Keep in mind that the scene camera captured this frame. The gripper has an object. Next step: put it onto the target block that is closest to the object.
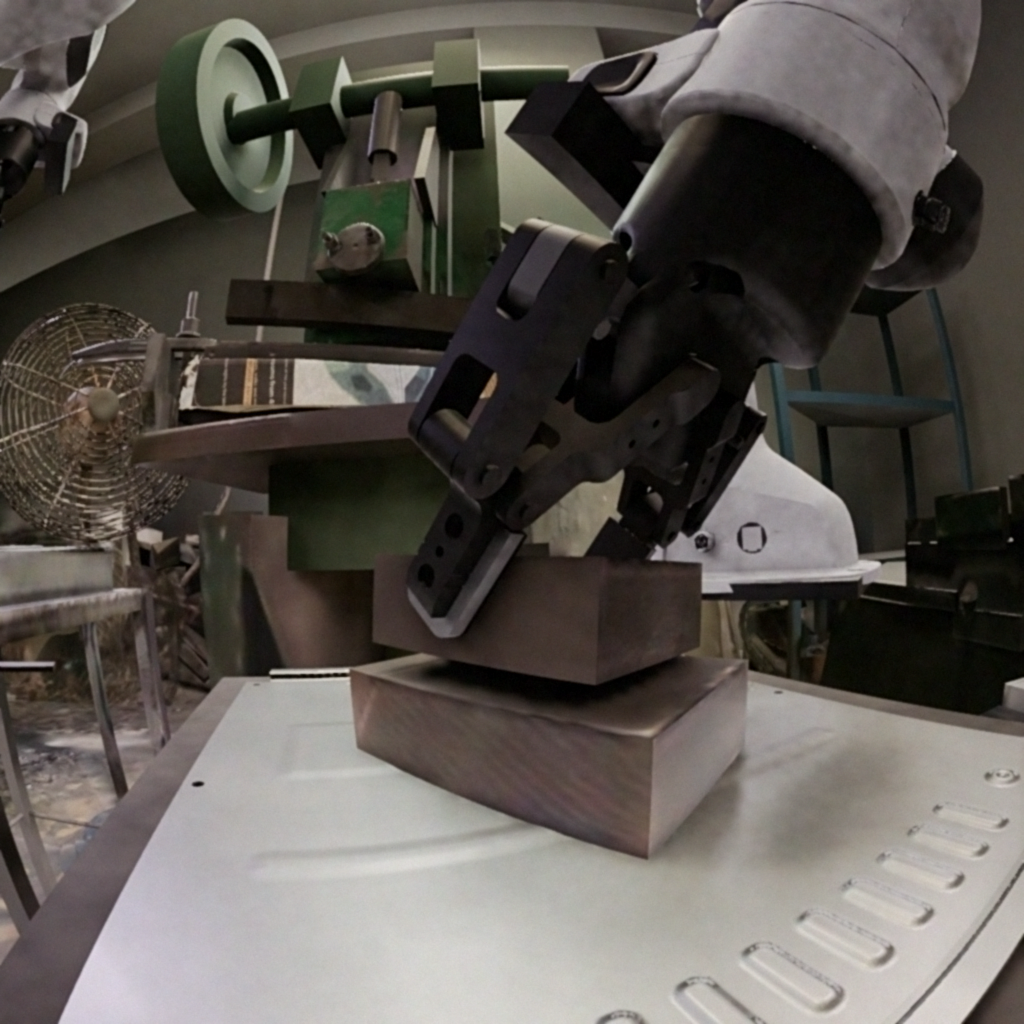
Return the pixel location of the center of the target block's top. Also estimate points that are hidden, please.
(541, 670)

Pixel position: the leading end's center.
(533, 648)

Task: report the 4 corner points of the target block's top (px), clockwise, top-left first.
(344, 667), (490, 637), (750, 658), (653, 740)

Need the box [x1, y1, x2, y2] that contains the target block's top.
[344, 637, 750, 740]

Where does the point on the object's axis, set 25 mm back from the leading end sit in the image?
(535, 574)

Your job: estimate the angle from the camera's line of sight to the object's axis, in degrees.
81°

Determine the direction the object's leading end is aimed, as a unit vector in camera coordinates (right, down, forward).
[-0.03, 0.99, -0.11]

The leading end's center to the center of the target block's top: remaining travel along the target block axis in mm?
6.4 mm

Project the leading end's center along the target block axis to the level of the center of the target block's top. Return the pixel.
(534, 666)

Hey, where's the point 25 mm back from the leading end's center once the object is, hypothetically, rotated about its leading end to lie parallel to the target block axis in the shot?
(530, 574)

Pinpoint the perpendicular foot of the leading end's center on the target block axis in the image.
(540, 651)

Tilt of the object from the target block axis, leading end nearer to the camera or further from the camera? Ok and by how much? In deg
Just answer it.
nearer, 3°

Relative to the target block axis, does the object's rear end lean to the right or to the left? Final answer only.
right

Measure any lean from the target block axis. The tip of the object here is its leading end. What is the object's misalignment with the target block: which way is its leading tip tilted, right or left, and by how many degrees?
Left, 4 degrees

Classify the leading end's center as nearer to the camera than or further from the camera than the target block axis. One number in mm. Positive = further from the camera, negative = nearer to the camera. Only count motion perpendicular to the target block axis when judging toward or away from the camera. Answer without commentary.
6.9

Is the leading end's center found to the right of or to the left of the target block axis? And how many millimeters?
left, 2.2 mm

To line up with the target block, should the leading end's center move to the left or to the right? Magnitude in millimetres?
right, 2.2 mm

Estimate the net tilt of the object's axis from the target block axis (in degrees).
5°
